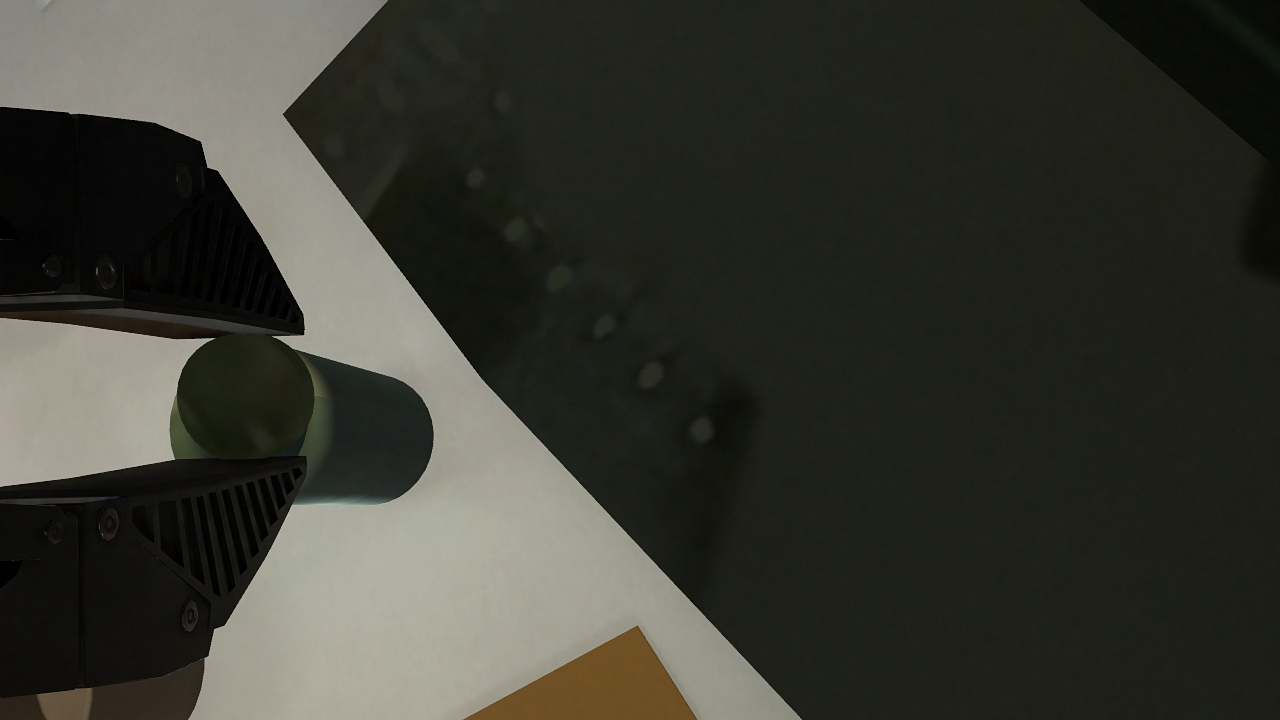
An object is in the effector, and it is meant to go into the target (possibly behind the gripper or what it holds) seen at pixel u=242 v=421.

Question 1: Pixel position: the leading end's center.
(253, 395)
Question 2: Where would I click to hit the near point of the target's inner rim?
(307, 431)
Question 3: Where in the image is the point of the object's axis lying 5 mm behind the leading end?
(242, 398)
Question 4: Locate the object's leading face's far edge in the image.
(192, 387)
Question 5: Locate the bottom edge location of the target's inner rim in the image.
(227, 493)
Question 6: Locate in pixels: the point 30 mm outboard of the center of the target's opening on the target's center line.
(153, 408)
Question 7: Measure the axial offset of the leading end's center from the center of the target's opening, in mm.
19.6
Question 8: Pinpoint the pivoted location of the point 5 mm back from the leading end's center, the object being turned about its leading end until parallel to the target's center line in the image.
(239, 392)
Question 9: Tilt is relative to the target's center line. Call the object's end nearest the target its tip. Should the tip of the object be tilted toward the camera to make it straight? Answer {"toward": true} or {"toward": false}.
{"toward": true}
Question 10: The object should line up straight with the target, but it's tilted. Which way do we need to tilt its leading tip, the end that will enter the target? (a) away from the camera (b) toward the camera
b
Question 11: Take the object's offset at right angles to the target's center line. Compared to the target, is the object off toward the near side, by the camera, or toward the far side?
Toward the near side, 14.5 mm.
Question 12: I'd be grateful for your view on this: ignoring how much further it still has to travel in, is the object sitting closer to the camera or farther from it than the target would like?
closer
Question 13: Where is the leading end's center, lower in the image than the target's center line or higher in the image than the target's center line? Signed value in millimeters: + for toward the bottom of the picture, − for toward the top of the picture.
-5.9
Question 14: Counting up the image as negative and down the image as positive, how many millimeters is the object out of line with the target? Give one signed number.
-5.9 mm
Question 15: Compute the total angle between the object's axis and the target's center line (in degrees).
16
